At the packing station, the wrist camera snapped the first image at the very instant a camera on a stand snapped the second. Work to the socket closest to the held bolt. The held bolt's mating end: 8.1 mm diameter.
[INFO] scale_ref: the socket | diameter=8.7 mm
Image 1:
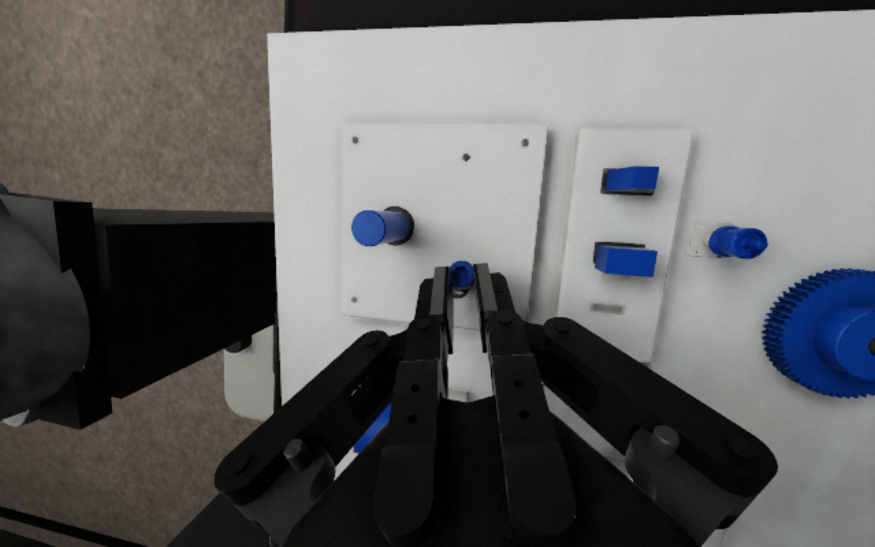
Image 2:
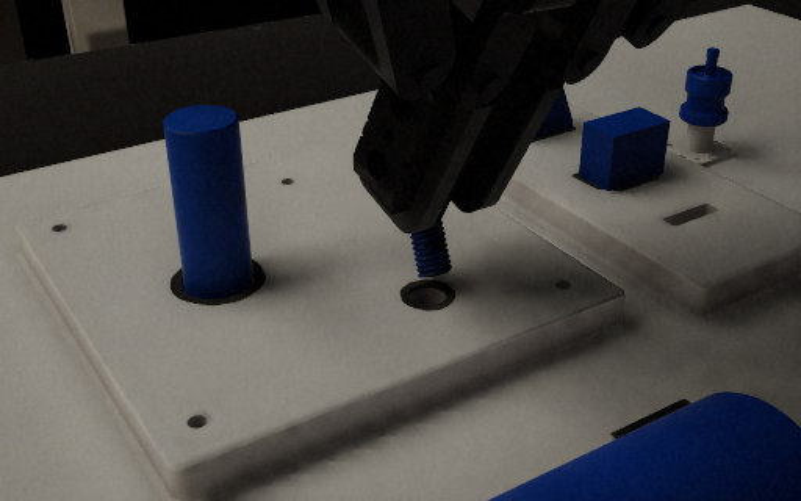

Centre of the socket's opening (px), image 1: [457, 287]
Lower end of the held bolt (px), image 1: [464, 285]
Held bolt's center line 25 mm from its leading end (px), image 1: [461, 275]
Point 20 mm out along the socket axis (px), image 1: [453, 295]
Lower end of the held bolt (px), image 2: [435, 272]
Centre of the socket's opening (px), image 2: [427, 294]
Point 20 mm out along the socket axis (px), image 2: [428, 216]
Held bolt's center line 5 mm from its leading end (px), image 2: [430, 251]
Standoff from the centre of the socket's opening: 3 mm
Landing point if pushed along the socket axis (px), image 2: [434, 285]
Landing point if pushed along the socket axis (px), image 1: [464, 283]
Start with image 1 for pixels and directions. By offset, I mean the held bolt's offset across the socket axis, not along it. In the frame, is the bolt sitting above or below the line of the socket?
Above
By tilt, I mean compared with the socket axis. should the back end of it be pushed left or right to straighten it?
left
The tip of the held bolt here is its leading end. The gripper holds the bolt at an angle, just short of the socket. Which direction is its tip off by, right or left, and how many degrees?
Left, 2 degrees
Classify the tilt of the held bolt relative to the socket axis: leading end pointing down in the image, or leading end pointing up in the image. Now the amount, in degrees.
Down, 23°
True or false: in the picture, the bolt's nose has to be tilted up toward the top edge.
True
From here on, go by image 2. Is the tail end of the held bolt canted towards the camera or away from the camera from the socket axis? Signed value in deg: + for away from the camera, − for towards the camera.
19
